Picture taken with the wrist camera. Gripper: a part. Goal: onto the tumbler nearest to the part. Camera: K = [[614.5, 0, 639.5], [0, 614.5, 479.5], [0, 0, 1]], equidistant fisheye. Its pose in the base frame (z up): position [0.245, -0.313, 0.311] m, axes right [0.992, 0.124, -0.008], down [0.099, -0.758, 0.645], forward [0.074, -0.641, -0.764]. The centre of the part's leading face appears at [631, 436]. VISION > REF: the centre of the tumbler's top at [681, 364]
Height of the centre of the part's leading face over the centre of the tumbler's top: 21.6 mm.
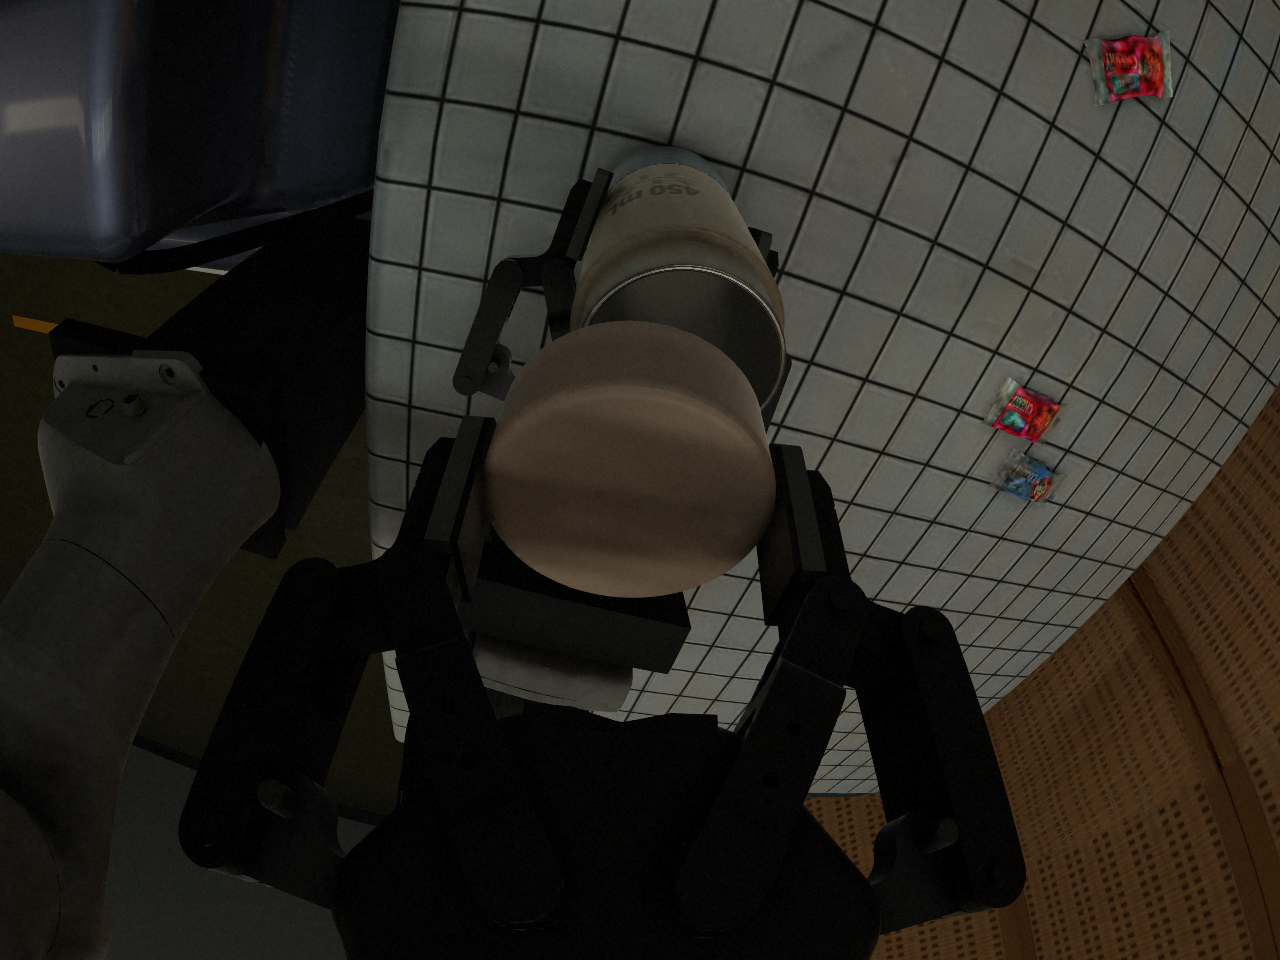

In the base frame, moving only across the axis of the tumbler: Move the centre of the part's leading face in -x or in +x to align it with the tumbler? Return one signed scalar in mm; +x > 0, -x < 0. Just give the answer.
11.9
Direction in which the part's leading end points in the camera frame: [0.02, -0.66, 0.75]
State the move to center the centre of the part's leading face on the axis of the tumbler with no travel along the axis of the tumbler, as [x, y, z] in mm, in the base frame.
[11.9, 9.7, 0.0]
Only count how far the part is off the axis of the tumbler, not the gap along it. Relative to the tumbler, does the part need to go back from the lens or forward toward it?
Forward toward the lens, 7.7 mm.
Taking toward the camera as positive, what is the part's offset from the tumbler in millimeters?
-7.7 mm
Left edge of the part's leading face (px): [504, 440]
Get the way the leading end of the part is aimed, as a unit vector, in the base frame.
[0.01, 0.03, -1.00]
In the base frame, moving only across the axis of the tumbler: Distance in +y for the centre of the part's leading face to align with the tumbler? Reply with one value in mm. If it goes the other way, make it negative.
9.7
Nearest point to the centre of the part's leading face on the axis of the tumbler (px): [686, 409]
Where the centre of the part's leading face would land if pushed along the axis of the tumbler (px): [633, 390]
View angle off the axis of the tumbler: 30°
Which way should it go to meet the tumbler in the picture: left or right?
Right
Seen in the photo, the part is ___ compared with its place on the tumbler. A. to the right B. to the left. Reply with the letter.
B
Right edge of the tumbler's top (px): [787, 362]
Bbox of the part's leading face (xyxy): [503, 319, 761, 527]
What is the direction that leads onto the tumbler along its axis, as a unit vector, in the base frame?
[0.00, 0.00, -1.00]
